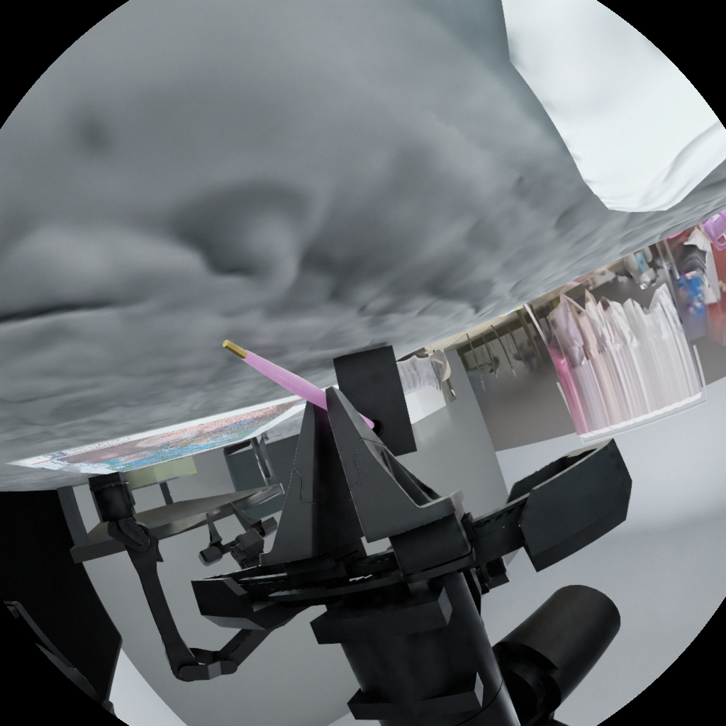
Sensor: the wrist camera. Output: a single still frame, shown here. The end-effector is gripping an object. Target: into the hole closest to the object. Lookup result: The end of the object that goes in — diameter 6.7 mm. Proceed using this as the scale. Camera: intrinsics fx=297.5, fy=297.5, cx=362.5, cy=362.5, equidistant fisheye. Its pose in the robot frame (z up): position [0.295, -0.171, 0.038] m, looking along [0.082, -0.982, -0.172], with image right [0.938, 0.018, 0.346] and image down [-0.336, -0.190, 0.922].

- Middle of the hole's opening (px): [375, 428]
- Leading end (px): [370, 425]
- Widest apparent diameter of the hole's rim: 19 px
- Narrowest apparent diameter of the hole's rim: 18 px
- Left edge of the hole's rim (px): [365, 428]
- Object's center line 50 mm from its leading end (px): [332, 405]
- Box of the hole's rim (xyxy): [365, 419, 384, 438]
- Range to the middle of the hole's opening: 19.4 cm
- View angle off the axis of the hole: 3.7°
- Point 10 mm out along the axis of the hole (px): [375, 429]
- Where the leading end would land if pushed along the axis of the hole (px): [370, 425]
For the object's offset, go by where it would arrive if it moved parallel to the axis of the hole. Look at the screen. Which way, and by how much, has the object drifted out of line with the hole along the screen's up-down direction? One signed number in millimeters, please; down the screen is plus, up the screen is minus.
-2.3 mm
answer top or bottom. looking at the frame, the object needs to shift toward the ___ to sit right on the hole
bottom
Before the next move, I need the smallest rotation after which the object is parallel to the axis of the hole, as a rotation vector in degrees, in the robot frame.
[20, 0, -19]
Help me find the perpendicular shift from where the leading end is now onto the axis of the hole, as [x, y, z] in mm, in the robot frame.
[1.8, 0.0, 3.1]
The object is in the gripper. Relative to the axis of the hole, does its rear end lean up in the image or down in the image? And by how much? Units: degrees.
Up, 12.3°
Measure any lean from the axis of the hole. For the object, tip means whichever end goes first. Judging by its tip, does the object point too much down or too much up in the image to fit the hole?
down
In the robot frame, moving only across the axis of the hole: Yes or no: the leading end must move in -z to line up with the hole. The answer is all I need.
No
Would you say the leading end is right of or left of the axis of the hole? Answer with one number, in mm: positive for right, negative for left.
-2.8
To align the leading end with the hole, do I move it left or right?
Right
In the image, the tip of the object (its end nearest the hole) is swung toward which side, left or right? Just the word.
right
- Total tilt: 27.6°
